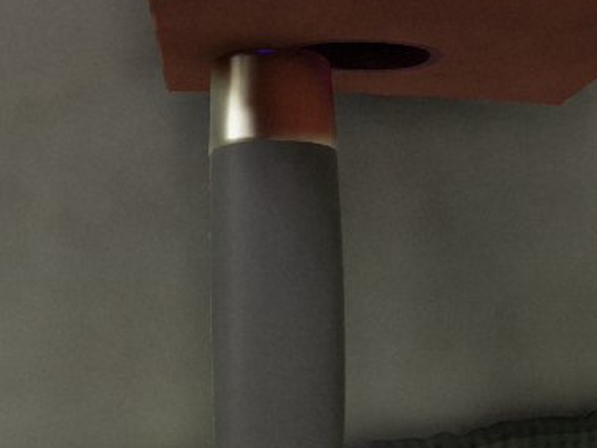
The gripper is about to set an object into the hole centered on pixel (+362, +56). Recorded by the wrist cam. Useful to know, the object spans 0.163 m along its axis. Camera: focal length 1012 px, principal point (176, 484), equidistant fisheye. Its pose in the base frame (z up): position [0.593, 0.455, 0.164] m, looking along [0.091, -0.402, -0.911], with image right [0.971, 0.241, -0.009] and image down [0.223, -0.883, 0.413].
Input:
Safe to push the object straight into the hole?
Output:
Not yet. Swing the object's back end 10° to the far side, pivoting on its leading end. Shift the object 11.0 mm right. Then slide it straight in.

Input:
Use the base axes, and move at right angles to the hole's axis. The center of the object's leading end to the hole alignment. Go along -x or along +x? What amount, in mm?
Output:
+x, 10.5 mm

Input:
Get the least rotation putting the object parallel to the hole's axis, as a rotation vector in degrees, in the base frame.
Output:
[10, 3, 0]

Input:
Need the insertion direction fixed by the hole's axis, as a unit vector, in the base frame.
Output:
[-0.23, 0.93, -0.30]
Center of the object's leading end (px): (270, 61)
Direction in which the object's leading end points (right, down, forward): [0.00, -1.00, 0.06]

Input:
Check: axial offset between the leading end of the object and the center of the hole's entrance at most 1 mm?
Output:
Yes
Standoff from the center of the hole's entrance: 0.7 mm
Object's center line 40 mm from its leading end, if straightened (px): (272, 393)
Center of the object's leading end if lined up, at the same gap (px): (362, 61)
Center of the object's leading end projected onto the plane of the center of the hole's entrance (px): (270, 56)
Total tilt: 11°
